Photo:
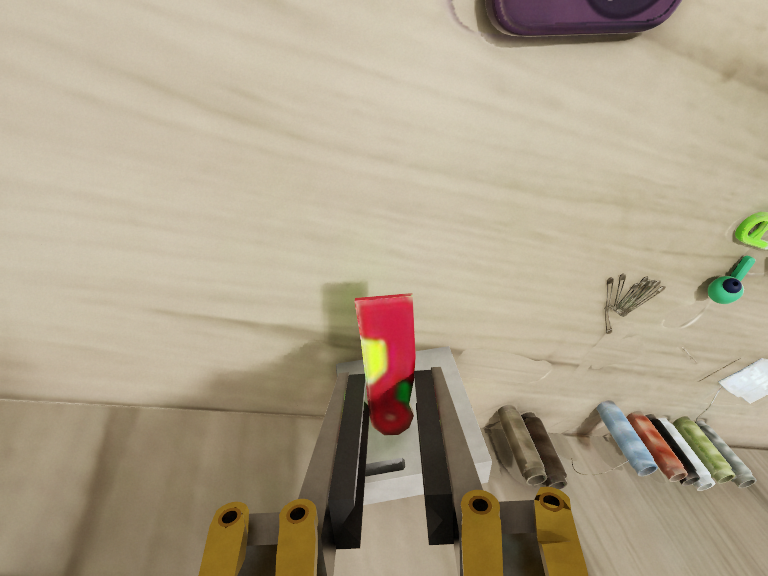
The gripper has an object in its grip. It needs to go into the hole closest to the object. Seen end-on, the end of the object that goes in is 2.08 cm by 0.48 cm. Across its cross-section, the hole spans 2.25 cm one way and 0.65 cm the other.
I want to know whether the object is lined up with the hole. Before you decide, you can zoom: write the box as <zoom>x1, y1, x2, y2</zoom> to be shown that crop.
<zoom>290, 270, 550, 530</zoom>
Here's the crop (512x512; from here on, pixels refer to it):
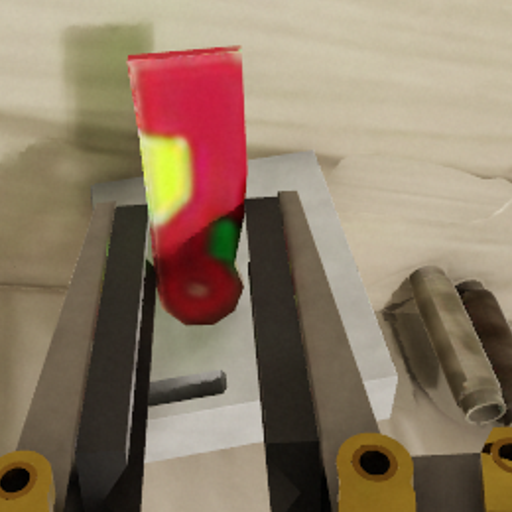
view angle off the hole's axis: 28°
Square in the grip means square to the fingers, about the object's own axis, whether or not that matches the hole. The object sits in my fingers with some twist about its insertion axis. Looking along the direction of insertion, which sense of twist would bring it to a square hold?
Clockwise
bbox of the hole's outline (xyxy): [140, 369, 226, 407]
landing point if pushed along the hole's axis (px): (207, 374)
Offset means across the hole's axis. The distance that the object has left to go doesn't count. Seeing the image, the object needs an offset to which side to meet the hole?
The left
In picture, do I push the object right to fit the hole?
No
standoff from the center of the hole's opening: 24 mm
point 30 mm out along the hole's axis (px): (175, 322)
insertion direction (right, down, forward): [0.06, 0.77, 0.63]
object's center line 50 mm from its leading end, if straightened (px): (191, 183)
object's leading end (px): (202, 321)
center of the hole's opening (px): (183, 388)
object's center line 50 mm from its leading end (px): (189, 142)
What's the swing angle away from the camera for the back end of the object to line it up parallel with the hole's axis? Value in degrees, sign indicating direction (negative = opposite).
-15
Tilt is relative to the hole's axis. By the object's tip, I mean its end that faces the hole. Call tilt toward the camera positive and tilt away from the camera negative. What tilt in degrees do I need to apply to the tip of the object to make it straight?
-15°
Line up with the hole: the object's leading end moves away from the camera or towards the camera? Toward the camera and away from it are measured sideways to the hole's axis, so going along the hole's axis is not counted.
towards
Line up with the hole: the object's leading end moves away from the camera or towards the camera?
towards
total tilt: 15°
